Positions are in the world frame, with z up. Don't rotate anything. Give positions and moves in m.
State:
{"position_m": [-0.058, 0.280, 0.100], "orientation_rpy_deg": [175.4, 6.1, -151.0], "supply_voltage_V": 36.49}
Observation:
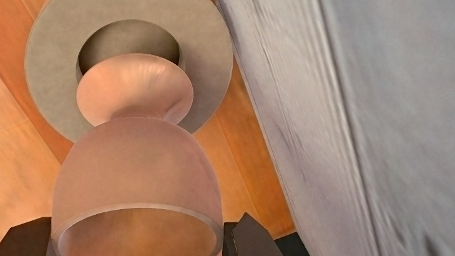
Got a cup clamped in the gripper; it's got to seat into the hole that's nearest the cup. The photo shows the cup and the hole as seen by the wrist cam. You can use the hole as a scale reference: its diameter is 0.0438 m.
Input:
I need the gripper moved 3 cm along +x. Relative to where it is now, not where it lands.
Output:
[0.030, 0.000, 0.000]

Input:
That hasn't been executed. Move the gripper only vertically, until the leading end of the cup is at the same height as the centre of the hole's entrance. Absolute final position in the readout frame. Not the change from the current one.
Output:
[-0.058, 0.280, 0.087]
